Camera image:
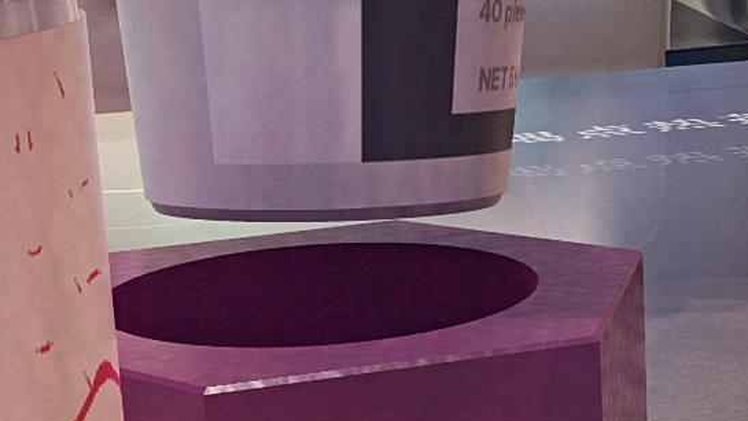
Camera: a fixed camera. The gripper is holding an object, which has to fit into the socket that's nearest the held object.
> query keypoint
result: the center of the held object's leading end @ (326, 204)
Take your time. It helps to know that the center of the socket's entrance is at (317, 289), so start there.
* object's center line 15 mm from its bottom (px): (324, 99)
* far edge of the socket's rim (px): (314, 244)
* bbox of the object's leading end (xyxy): [149, 189, 503, 223]
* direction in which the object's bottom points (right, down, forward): [0.02, 0.99, 0.14]
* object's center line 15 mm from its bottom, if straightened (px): (319, 100)
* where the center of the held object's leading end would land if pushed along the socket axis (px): (331, 270)
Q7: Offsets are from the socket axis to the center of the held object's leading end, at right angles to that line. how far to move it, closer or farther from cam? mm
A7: closer, 11.4 mm
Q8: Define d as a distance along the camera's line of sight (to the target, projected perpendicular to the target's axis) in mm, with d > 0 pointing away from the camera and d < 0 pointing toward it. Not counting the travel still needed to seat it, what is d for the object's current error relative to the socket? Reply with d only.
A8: 11.4
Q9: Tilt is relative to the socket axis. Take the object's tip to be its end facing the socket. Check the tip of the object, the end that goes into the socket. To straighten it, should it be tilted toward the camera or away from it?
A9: Away from it
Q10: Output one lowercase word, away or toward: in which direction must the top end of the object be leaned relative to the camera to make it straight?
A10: toward
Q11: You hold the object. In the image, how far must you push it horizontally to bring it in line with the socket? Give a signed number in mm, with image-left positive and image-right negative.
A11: +2.2 mm
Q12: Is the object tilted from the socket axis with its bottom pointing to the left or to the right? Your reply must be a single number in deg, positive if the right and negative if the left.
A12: -2
